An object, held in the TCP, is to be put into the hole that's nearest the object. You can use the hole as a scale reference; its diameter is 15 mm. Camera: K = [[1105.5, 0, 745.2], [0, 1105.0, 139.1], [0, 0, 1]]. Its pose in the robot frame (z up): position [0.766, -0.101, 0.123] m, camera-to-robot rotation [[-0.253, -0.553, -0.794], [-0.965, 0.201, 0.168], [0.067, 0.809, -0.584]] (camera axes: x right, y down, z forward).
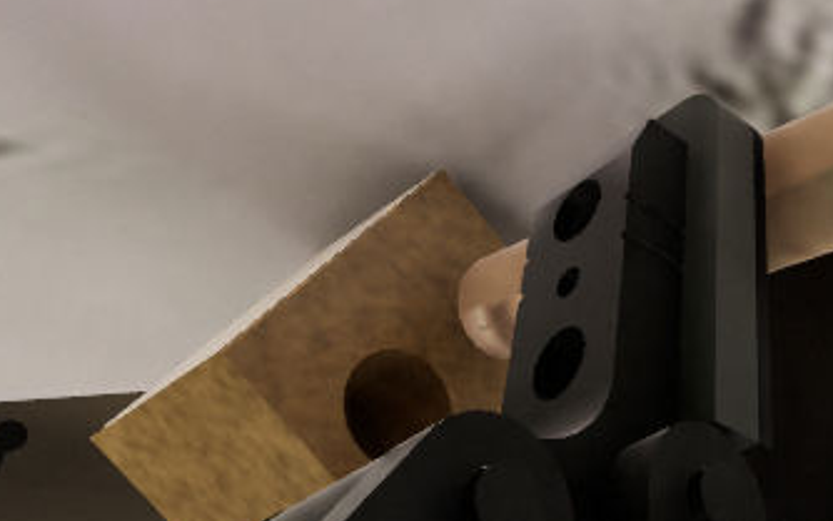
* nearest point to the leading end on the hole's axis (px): (432, 391)
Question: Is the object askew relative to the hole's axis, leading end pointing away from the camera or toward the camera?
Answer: away
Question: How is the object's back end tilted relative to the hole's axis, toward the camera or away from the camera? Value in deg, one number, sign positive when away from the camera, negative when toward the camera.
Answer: -6
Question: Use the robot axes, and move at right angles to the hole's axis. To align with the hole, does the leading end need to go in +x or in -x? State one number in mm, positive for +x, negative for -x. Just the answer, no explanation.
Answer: 7.8
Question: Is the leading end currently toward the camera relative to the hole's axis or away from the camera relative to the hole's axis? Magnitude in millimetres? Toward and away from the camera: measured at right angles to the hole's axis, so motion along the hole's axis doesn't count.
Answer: 15.7 mm away
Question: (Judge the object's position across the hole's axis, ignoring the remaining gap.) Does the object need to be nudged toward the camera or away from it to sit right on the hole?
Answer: Toward it
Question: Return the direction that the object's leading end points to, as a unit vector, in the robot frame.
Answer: [-0.47, 0.87, -0.14]
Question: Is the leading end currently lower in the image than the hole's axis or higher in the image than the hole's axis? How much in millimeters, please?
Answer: 5.1 mm higher
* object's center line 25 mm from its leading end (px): (627, 258)
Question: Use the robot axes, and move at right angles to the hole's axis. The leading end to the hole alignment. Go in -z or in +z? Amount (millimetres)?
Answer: 14.0 mm +z
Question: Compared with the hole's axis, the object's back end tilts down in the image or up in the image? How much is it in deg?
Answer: 5° down
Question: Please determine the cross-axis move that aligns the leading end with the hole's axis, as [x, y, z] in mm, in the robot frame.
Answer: [7.8, 4.0, 14.0]
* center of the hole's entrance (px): (400, 408)
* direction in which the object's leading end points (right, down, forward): [-0.73, 0.32, 0.60]
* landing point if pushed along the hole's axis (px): (469, 325)
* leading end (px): (499, 308)
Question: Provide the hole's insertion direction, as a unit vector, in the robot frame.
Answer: [-0.46, 0.89, 0.00]
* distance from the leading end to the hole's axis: 16.5 mm
